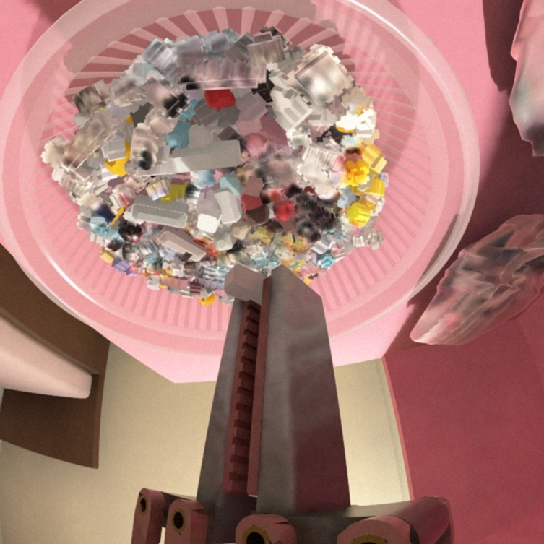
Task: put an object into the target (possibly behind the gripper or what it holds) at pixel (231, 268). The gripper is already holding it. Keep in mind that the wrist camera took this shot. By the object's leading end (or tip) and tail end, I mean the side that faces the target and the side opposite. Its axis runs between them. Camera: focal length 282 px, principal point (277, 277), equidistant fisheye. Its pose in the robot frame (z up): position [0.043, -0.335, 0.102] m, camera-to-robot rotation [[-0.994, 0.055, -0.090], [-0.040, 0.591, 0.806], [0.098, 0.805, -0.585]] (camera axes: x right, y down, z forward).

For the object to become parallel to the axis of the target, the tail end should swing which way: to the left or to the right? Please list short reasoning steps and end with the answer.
Leading end at (258, 280)
10 mm back along its center line: (257, 309)
If it were straight, that would be at (260, 309)
The difference has a component of 2.5 px to the left
At about 3.57 px/mm, that's 2.5 / 3.57 = 0.7 mm
Its tail end leans asin(0.7 / 10) = 4° that way, so its leading end points to the right
Answer: Right
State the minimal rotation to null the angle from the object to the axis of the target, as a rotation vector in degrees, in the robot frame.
[-3, -4, 0]
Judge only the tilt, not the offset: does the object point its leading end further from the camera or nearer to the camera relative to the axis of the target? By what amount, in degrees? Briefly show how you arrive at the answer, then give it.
If it were straight, the object would be seen about 55° from end-on
It's seen about 52° from end-on
Its tail end leans 55 - 52 = 3° nearer to the camera, so its leading end points further from the camera
Answer: 3 deg further
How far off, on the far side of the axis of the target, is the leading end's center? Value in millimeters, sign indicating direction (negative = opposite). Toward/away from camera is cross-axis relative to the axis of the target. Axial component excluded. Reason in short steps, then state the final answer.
Leading end at (258, 280), target at (231, 268)
Gap along the axis ≈ 4.3 mm
Pushed straight in, it lands at (257, 269)
Its miss has a component of 1.6 px further from the camera
Scale that way ≈ 2.0 px/mm
Offset = 1.6 / 2.0 = 0.8 mm
Answer: 0.8
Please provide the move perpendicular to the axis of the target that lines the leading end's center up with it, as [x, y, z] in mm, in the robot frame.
[8.0, -1.0, 0.0]
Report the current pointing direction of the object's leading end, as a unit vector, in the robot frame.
[-0.07, 0.05, -1.00]
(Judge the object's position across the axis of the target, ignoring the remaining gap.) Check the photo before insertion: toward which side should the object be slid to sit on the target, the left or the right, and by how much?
The left, 8.0 mm
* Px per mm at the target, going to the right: 3.3
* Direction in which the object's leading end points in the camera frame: [-0.03, -0.78, 0.63]
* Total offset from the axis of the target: 8.1 mm
